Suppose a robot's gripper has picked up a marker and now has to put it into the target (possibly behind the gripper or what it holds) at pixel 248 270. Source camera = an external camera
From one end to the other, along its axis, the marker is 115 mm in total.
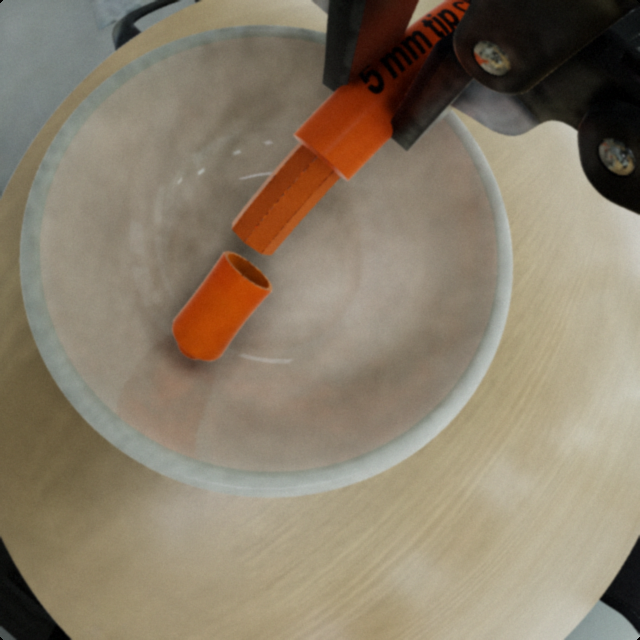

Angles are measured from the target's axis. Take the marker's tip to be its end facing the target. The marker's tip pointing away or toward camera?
away

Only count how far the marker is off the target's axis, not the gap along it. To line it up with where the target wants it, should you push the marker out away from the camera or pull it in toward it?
Push out

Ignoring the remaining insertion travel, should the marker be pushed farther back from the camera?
Yes.

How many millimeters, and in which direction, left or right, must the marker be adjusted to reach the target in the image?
4.8 mm, right

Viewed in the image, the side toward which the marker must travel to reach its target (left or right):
Right
